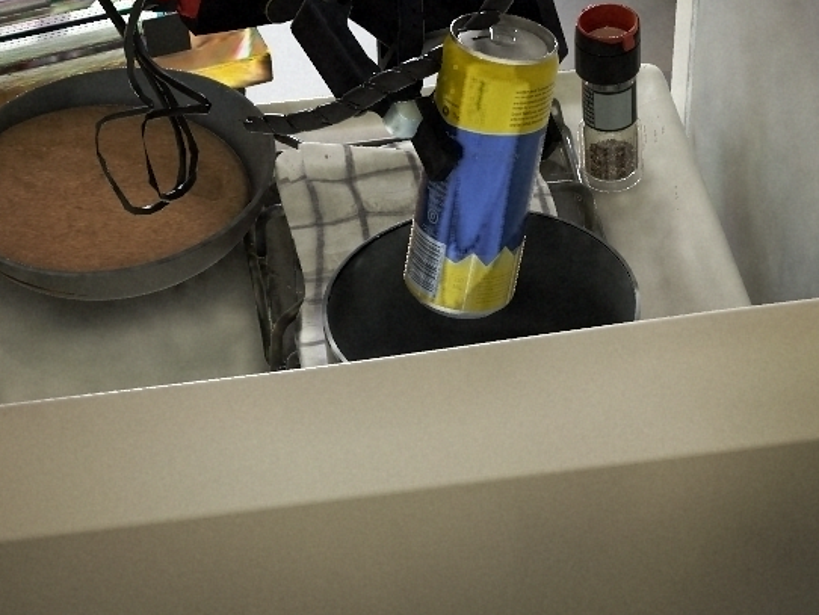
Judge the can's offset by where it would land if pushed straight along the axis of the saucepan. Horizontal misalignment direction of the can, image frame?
left
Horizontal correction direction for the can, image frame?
right
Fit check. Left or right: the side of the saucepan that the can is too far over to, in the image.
Left
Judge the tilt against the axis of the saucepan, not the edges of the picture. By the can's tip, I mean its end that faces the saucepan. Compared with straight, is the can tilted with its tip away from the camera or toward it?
It's tilted with its tip toward the camera.
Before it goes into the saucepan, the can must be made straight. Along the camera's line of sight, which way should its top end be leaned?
Toward the camera
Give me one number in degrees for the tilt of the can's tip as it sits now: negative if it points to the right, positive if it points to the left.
+10°
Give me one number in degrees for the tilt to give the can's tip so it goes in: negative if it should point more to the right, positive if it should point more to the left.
-10°
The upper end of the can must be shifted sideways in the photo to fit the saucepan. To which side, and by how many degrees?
Left, 10°
